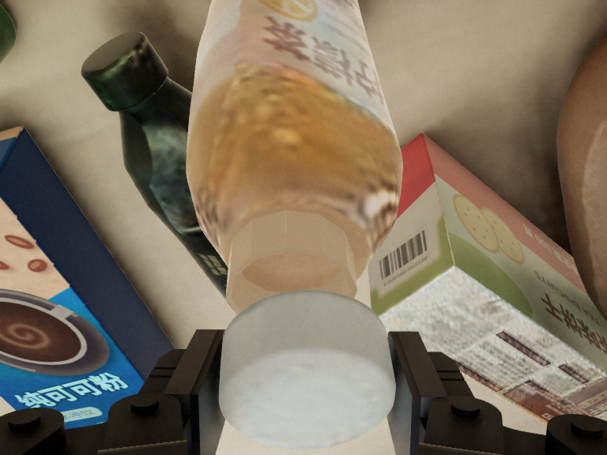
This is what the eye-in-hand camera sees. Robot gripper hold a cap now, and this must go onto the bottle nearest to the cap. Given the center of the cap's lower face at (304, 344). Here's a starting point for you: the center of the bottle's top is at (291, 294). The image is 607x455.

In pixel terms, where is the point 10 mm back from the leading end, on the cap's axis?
(306, 379)
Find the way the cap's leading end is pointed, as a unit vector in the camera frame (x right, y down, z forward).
[-0.05, -0.66, 0.75]
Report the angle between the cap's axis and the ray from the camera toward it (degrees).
52 degrees
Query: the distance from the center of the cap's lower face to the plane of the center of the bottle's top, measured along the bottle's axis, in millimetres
15.3 mm
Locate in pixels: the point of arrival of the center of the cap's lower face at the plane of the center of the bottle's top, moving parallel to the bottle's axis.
(303, 295)
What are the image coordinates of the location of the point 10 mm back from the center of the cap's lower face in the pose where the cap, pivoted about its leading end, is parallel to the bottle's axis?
(305, 379)
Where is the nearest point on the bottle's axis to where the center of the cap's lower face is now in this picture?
(291, 343)
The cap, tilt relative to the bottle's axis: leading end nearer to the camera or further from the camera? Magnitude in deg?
further, 1 degree
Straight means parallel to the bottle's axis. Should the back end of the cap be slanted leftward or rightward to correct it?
It should be slanted leftward.
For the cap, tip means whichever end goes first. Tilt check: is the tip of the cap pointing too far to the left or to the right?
left
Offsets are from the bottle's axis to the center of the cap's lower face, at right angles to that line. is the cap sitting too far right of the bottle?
yes
